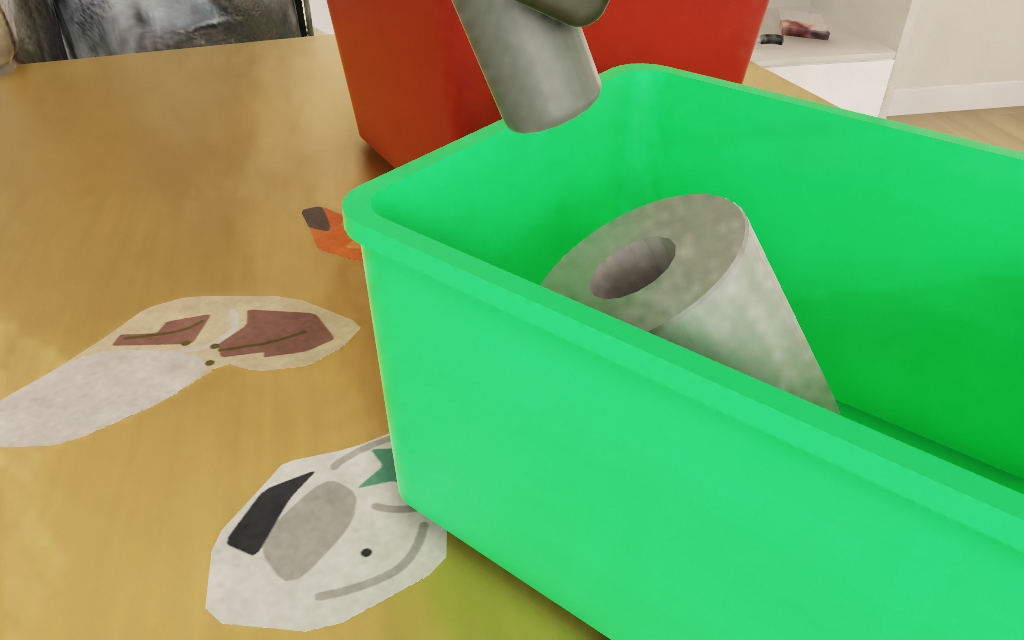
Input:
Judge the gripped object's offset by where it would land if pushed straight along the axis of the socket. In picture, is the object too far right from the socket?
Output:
Yes
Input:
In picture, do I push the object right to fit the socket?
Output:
No
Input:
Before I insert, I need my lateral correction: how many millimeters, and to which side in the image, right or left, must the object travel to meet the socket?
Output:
2.0 mm, left
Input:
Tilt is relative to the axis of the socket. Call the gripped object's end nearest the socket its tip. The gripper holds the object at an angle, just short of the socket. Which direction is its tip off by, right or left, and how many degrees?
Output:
Left, 8 degrees
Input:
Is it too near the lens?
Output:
Yes
